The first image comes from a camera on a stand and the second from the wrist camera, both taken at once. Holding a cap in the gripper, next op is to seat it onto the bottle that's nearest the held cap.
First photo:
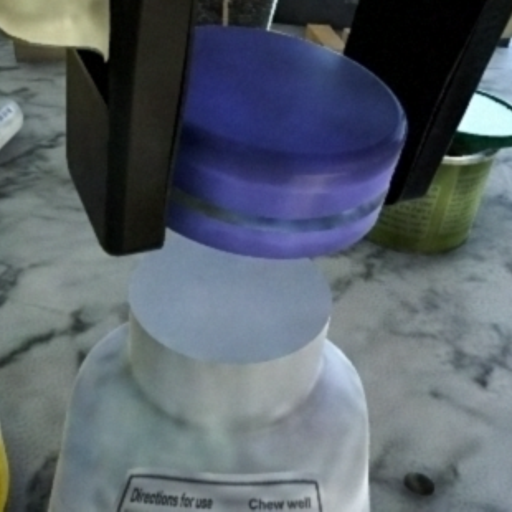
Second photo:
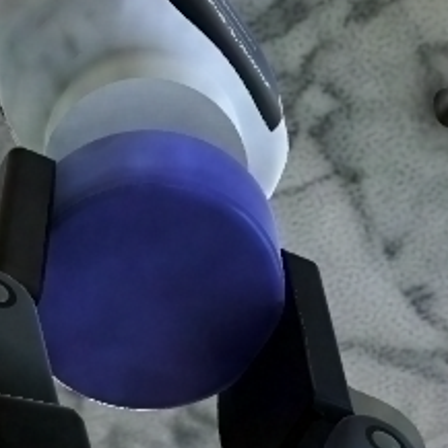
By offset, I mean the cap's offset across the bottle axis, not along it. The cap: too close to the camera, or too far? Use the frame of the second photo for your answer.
Too far

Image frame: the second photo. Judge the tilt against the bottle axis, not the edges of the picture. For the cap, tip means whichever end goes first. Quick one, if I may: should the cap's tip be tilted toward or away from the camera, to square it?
Away
